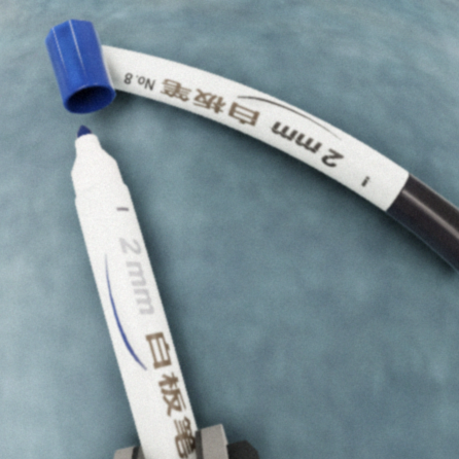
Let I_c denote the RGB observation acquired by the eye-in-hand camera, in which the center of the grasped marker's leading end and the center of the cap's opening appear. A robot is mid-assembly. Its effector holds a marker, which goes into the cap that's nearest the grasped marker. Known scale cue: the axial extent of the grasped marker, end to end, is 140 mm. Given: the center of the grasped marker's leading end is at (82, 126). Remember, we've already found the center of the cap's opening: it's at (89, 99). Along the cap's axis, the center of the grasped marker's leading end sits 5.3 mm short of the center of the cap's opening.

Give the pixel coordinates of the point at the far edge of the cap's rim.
(92, 111)
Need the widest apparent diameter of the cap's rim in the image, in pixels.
47 px
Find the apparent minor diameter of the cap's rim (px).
24 px
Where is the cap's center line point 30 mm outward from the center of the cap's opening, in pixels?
(113, 183)
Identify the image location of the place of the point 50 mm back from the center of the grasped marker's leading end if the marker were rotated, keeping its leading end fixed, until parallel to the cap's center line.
(123, 276)
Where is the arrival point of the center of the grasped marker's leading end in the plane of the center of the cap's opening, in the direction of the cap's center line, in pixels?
(78, 113)
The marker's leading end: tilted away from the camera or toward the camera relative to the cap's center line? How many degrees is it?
Away, 6 degrees
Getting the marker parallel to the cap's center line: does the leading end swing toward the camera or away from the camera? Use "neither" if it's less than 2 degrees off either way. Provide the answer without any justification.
Toward
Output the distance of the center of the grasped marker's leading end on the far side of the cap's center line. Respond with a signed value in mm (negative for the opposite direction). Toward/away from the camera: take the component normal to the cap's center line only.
+6
